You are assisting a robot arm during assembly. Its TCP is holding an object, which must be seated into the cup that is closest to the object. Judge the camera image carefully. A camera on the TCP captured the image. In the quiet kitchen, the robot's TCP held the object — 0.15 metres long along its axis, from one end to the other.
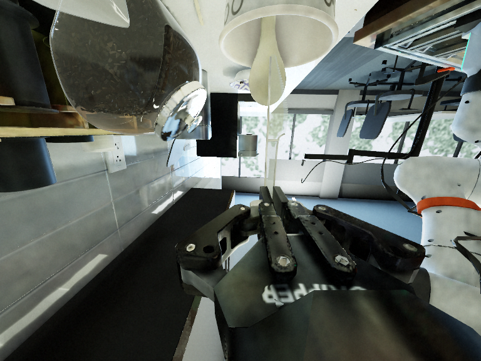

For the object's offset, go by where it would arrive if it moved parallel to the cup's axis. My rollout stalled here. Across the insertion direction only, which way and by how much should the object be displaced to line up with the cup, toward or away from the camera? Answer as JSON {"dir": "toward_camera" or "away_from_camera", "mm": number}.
{"dir": "toward_camera", "mm": 4.8}

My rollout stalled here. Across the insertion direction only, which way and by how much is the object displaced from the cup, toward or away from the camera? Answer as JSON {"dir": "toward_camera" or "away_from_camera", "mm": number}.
{"dir": "away_from_camera", "mm": 4.8}
